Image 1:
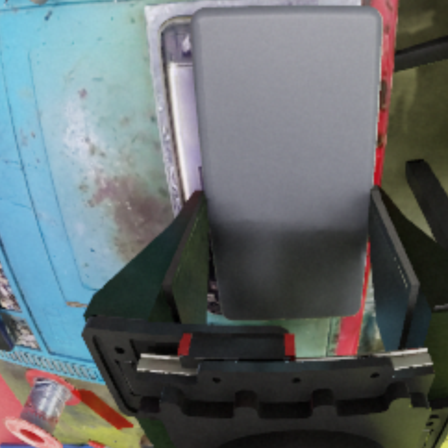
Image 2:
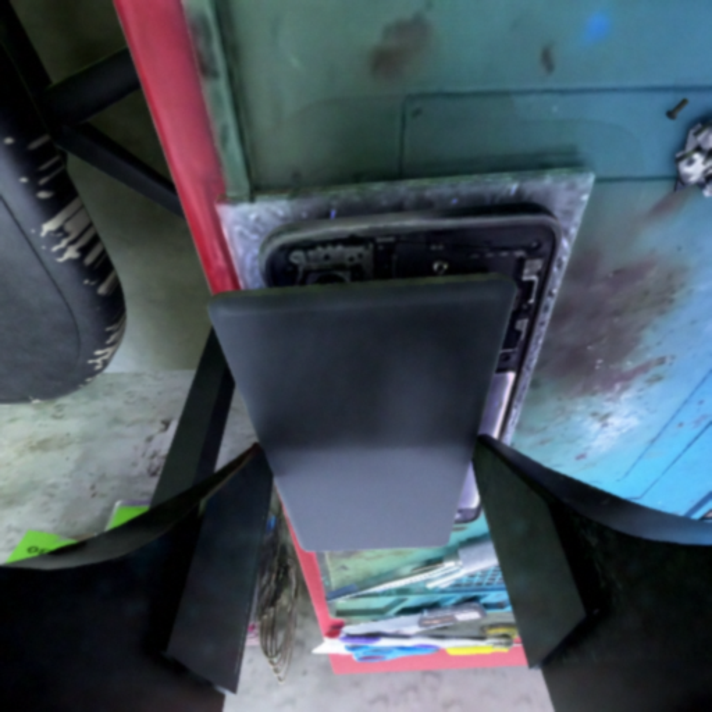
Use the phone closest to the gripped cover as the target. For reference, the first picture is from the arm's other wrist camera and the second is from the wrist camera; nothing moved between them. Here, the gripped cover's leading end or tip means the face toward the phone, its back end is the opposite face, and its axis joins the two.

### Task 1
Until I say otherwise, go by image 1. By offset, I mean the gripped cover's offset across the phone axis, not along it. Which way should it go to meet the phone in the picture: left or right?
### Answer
Left
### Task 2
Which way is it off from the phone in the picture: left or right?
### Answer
Right
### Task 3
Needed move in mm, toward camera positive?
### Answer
8.6 mm
